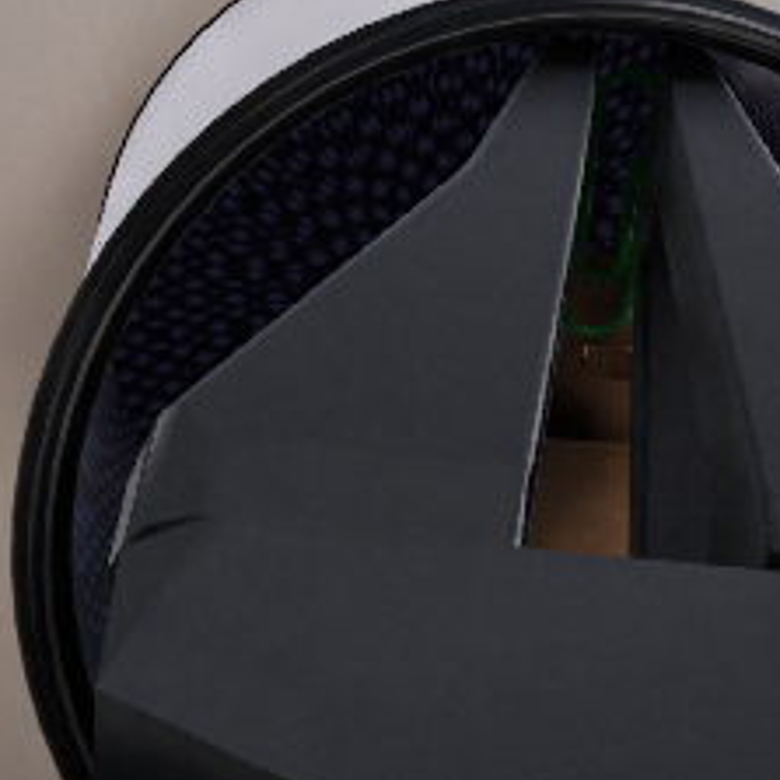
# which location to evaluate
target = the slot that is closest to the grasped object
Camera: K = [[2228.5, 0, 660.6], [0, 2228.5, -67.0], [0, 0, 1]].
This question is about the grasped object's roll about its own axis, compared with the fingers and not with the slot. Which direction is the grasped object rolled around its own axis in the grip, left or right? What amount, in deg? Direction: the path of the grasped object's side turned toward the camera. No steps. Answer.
6° right
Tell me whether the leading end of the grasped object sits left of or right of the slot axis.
left
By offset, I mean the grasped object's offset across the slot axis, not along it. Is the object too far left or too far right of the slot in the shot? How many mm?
Left, 5.4 mm
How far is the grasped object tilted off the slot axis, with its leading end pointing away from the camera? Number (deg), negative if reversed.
1
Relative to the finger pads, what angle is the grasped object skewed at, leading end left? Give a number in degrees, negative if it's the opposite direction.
0
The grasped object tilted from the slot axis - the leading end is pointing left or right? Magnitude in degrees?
1° left
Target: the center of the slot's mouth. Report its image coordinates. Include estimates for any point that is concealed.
(646, 364)
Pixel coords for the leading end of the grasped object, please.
(589, 336)
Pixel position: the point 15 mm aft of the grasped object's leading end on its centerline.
(608, 192)
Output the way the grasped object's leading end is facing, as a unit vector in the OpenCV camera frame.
[-0.12, 0.91, 0.40]
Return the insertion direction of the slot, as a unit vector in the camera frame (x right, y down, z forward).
[-0.10, 0.91, 0.39]
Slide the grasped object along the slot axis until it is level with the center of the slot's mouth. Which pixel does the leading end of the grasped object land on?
(586, 359)
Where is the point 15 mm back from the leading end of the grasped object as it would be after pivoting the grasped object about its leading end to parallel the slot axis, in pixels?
(604, 191)
